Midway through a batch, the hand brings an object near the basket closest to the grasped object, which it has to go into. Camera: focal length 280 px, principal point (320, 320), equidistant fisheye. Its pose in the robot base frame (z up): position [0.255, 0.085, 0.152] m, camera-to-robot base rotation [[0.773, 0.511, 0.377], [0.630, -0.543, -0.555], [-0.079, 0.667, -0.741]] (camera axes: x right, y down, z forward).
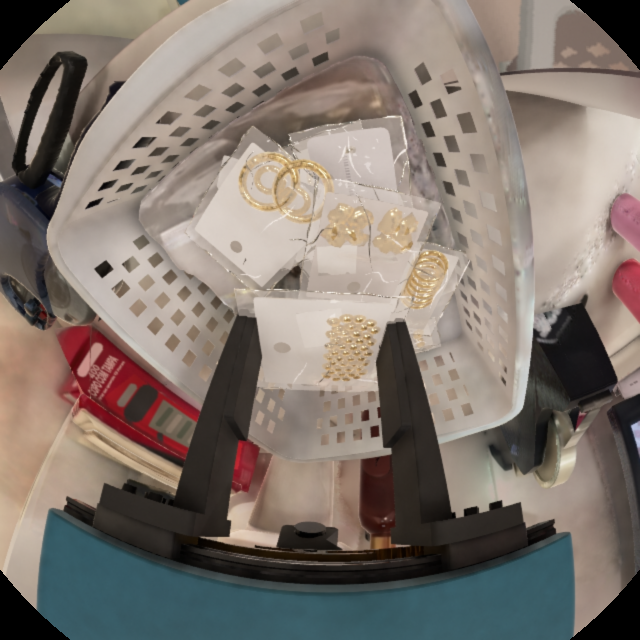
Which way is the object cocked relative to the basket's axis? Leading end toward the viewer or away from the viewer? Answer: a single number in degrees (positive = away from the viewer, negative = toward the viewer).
-1
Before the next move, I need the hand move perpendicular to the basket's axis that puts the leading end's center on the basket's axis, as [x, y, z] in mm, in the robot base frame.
[7.8, -8.2, 0.0]
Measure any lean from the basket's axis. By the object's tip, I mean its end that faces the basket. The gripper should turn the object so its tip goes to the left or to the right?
So the tip goes to the right.
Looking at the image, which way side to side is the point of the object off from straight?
Left
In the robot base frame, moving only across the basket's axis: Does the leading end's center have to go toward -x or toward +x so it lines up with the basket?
+x
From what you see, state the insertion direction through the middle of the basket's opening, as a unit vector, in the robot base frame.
[0.00, 0.00, -1.00]
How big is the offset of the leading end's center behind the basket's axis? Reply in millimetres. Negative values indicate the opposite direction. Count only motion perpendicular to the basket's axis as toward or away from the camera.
-11
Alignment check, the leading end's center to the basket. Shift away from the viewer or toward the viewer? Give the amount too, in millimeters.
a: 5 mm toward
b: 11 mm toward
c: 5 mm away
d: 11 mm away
d
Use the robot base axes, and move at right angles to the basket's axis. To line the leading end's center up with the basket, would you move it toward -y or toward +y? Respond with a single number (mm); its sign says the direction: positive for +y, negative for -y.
-8
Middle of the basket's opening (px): (316, 355)
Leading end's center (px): (312, 346)
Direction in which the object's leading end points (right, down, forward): [0.00, -0.68, 0.73]
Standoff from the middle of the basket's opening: 5 mm
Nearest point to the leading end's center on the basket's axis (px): (314, 364)
